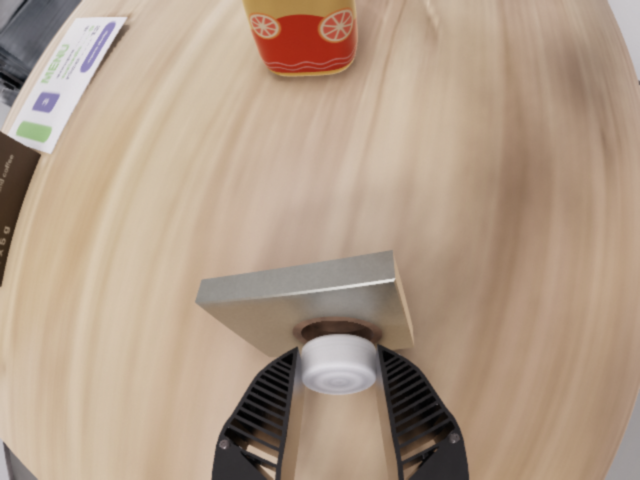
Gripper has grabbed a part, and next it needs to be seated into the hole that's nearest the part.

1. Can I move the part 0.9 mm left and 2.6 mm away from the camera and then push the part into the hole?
No. Tilt the part's tail end 3° left and 11° away from the camera, pivoting on its leading end. Then make that move, and guide it straight in.
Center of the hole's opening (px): [337, 335]
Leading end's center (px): [338, 353]
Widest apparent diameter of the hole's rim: 73 px
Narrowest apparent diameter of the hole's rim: 27 px
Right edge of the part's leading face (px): [375, 352]
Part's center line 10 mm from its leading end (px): [338, 374]
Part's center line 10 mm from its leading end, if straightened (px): [337, 375]
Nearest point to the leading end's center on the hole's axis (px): [336, 355]
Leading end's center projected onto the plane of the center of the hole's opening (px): [339, 333]
